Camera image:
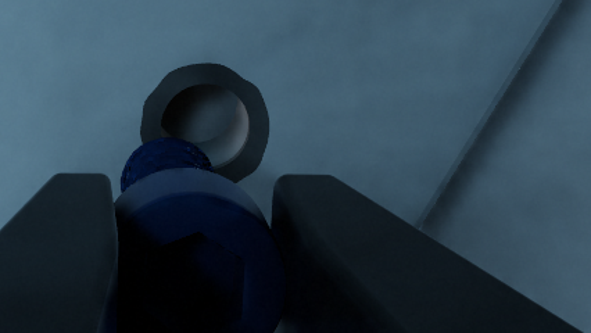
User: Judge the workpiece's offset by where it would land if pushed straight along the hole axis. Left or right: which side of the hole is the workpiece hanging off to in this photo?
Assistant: left
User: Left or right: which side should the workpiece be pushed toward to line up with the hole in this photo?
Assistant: right
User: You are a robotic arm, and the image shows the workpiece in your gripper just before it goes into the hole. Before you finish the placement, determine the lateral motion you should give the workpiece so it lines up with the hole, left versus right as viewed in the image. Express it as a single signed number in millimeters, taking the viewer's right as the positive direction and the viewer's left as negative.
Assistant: +4.9 mm
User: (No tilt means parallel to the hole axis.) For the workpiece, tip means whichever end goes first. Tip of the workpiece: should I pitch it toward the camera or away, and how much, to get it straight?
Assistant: Toward, 5°
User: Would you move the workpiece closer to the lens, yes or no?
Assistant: No
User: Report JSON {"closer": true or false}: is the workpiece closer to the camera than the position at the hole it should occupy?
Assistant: {"closer": true}
